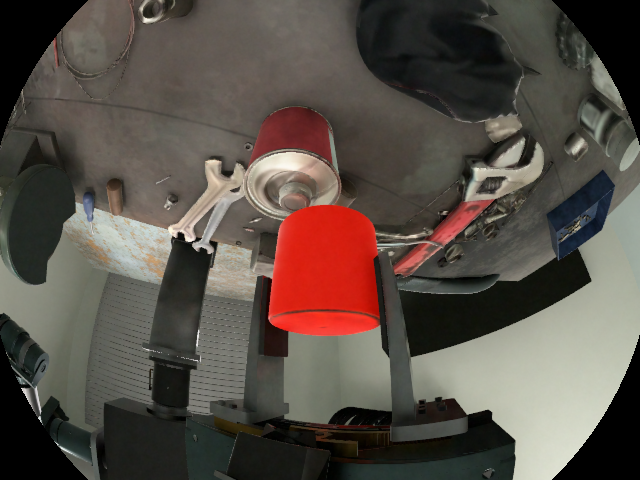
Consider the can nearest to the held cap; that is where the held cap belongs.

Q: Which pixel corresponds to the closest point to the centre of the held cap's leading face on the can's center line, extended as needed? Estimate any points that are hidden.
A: x=293, y=243
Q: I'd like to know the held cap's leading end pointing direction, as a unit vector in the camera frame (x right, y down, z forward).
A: [0.02, -0.82, 0.57]
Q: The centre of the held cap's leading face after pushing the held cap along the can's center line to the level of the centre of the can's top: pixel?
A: x=324, y=198
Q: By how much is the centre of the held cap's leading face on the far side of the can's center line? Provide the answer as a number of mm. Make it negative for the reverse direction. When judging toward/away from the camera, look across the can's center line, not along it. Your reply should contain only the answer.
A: -4.8
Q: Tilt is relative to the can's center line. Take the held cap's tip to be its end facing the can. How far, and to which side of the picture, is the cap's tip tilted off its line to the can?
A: 3° to the right
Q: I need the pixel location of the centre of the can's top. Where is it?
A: x=294, y=203
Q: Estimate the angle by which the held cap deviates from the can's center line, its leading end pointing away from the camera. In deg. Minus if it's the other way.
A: 0
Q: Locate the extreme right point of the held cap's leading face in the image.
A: x=374, y=239
